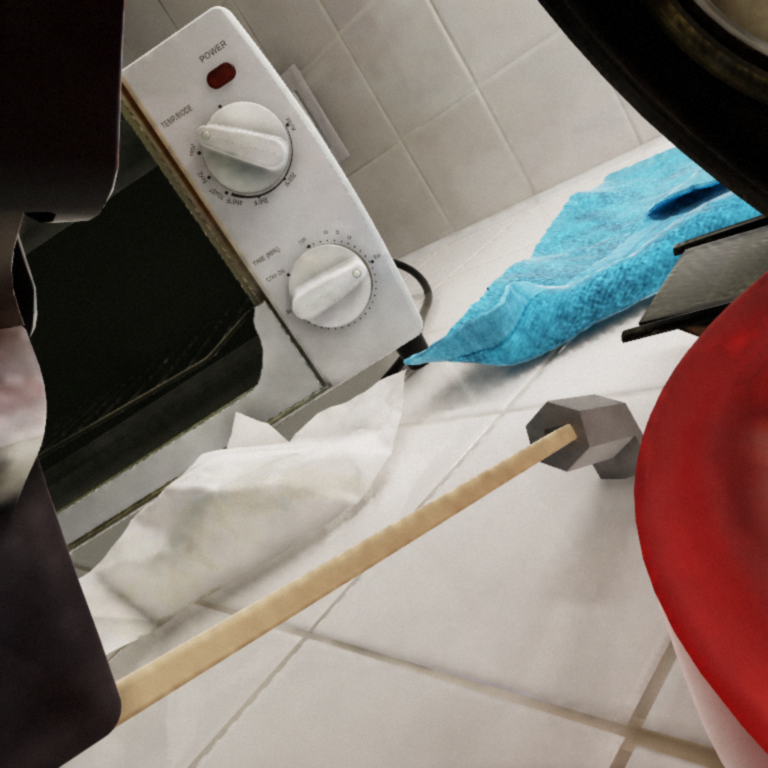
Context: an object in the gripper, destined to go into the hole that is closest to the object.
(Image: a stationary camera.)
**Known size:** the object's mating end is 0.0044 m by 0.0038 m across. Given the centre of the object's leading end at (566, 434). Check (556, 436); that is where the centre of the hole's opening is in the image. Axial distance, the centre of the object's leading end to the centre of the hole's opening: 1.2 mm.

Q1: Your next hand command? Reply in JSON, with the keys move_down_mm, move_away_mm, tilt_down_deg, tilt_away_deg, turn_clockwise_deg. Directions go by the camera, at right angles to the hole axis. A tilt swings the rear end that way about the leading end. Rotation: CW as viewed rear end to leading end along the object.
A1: {"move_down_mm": 0.0, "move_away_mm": 3.1, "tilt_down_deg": -9, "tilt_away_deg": 0, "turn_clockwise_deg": 9}
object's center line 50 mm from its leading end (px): (447, 505)
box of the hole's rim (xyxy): [543, 423, 570, 449]
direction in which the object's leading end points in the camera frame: [0.61, -0.19, 0.77]
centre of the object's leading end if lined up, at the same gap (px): (554, 436)
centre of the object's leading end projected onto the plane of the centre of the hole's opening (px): (568, 433)
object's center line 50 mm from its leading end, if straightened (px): (434, 463)
